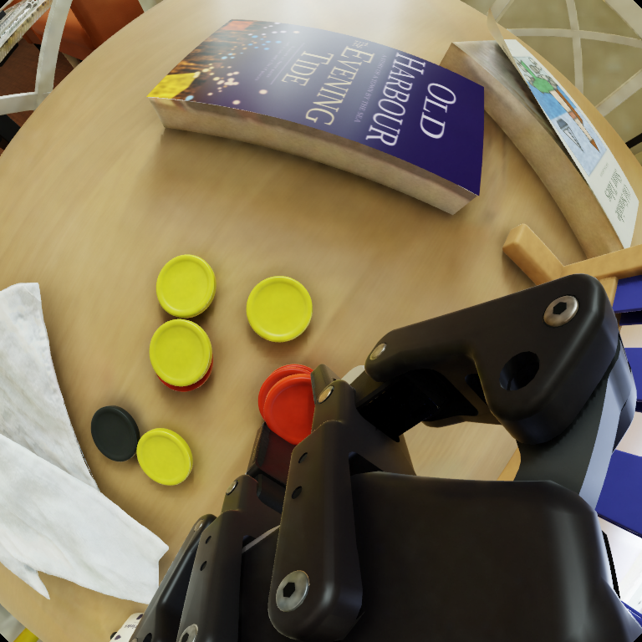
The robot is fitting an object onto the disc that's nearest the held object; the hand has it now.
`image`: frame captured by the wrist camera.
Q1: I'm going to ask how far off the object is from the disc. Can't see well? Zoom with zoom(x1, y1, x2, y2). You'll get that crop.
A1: zoom(230, 340, 370, 480)
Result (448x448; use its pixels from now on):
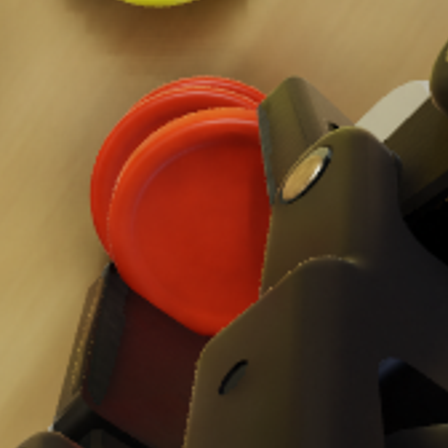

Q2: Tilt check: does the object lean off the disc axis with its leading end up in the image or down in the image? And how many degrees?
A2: up, 10.6°

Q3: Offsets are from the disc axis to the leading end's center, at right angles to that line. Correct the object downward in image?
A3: No
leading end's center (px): (229,218)
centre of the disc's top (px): (199,199)
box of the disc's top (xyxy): [88, 90, 308, 305]
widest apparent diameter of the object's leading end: 236 px
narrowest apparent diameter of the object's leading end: 214 px
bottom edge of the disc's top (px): (201,306)
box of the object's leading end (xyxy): [111, 106, 346, 321]
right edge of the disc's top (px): (311,198)
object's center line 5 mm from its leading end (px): (230,233)
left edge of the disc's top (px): (87,199)
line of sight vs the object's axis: 23.2°
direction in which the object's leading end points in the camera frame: [-0.08, -0.12, 0.99]

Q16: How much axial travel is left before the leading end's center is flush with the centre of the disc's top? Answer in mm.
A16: Hard to tell when looking along the axis: roughly 5 to 20 mm. A side view would settle it.
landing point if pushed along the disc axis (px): (227,205)
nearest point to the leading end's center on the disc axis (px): (199,212)
